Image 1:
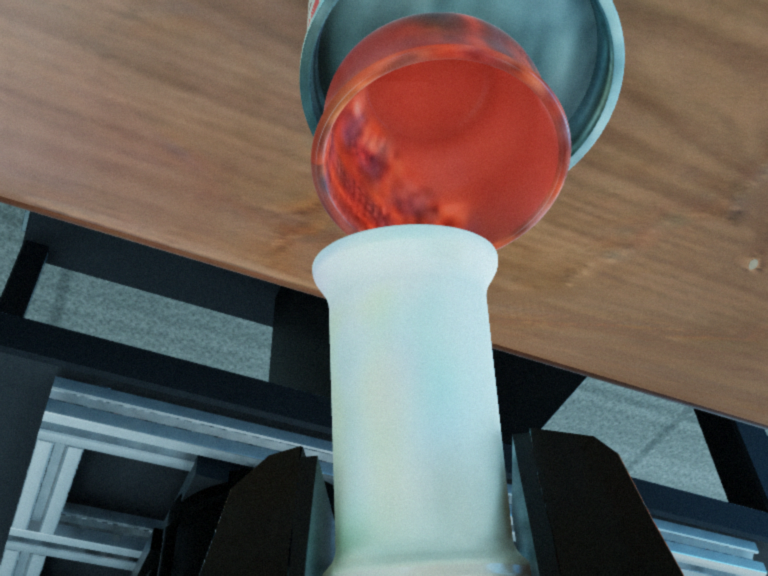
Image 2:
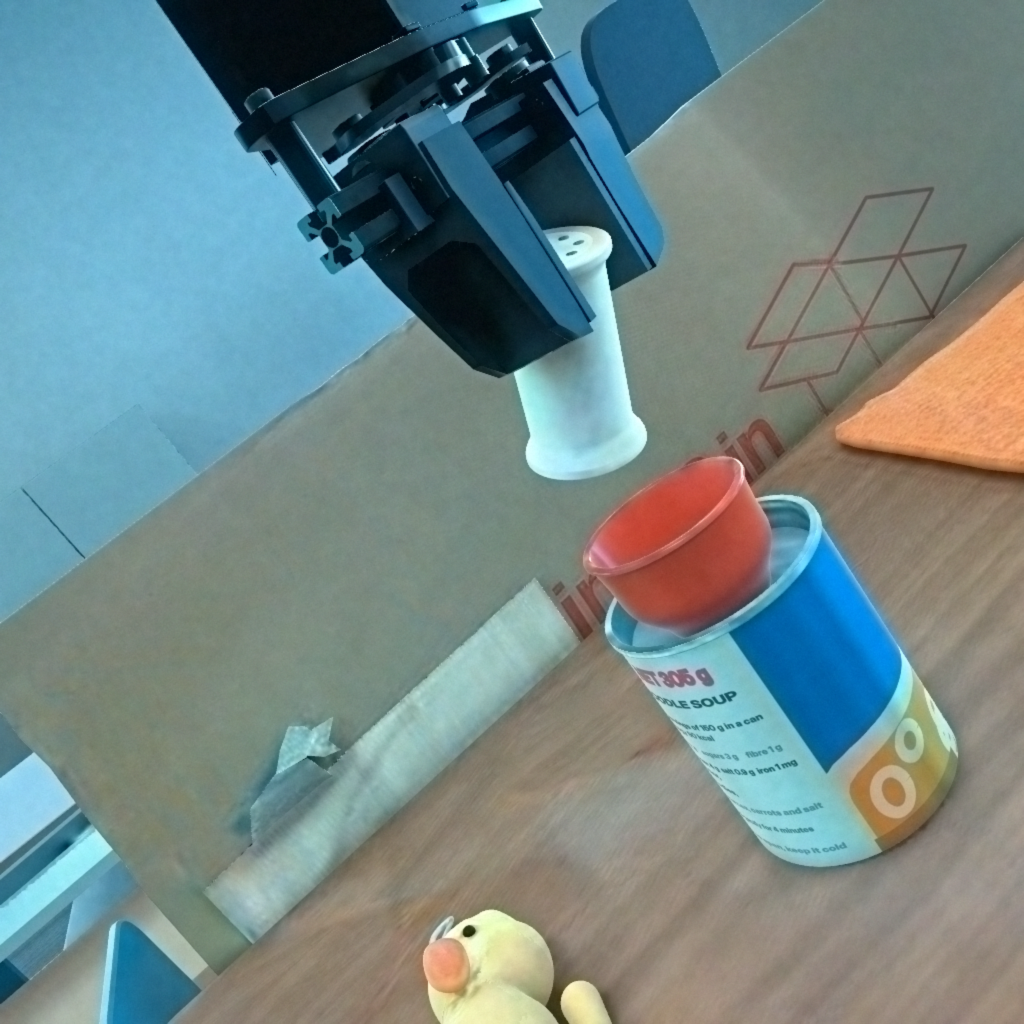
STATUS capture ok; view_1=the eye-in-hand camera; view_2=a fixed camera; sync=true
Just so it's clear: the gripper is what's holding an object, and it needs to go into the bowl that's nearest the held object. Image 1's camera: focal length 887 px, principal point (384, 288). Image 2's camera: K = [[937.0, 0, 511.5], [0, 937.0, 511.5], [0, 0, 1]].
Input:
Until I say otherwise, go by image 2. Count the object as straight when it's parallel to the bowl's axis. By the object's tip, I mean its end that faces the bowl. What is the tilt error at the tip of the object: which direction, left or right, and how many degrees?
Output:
Left, 19°
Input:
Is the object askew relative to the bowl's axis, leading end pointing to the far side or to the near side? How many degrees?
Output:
far side, 18 degrees
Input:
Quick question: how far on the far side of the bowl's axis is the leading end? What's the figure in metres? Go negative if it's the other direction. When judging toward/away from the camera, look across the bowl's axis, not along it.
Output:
-0.006
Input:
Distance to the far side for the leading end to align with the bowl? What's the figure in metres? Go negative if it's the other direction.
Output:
0.006
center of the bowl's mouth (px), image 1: (441, 167)
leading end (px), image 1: (404, 263)
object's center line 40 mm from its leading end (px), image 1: (422, 521)
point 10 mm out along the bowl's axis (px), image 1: (446, 201)
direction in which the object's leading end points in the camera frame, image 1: [-0.05, -0.93, 0.37]
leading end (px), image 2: (586, 446)
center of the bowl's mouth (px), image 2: (659, 511)
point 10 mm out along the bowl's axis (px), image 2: (637, 480)
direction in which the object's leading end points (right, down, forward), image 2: [0.23, 0.81, 0.54]
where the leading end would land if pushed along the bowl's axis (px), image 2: (645, 530)
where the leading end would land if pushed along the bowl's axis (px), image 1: (397, 168)
